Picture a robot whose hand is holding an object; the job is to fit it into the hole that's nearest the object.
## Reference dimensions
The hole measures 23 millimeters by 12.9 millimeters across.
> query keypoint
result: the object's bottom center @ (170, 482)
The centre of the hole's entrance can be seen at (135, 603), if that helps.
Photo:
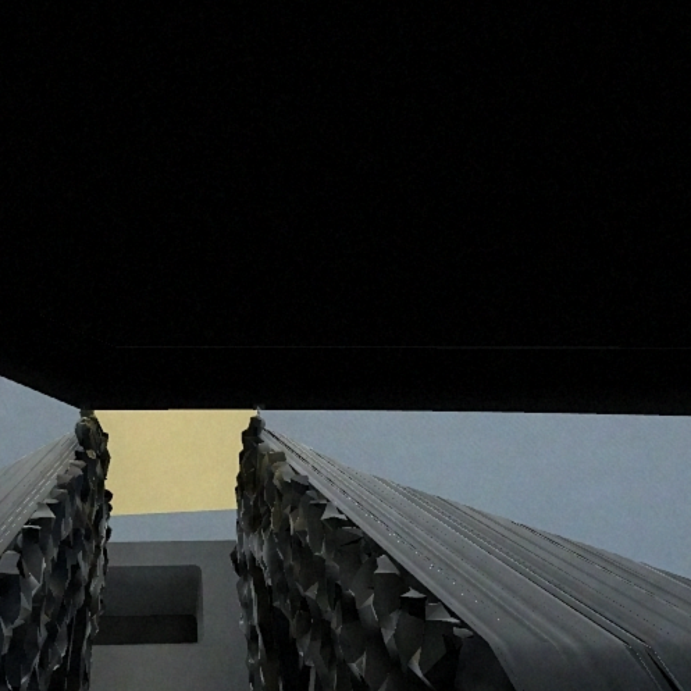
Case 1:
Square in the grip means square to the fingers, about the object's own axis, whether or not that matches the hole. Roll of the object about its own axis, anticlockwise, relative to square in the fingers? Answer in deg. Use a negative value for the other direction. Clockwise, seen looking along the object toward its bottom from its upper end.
+3
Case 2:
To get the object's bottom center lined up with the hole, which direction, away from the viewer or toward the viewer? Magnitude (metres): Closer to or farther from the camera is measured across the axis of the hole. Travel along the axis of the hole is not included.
toward, 0.001 m
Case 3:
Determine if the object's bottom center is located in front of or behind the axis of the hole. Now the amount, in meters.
behind, 0.001 m
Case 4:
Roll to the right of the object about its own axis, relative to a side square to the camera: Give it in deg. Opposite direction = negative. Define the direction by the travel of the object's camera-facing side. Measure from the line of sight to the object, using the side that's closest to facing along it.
+5
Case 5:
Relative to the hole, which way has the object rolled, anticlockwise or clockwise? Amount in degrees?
anticlockwise, 2°
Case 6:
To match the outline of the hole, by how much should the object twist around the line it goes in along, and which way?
Clockwise, 2°.
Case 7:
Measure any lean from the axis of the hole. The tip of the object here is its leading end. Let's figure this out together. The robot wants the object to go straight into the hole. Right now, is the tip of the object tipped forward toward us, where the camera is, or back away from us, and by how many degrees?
Forward toward us, 7 degrees.
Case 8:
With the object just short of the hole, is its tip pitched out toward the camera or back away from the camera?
Out toward the camera
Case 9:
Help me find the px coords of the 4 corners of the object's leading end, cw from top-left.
(97, 455), (237, 449), (247, 511), (95, 519)
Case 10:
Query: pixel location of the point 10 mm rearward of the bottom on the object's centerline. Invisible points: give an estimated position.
(171, 434)
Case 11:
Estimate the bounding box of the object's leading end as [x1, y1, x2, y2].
[95, 449, 247, 519]
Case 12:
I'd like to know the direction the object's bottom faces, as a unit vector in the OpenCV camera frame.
[-0.05, 0.86, 0.51]
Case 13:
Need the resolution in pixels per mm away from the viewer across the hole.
6.1
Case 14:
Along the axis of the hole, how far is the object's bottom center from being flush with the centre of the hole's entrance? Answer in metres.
0.035 m
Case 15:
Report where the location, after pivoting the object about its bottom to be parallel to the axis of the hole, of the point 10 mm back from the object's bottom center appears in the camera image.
(171, 441)
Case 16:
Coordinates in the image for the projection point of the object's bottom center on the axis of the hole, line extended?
(134, 491)
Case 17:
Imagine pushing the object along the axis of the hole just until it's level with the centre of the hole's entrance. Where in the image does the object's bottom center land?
(165, 595)
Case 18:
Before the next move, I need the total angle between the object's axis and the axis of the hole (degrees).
7°
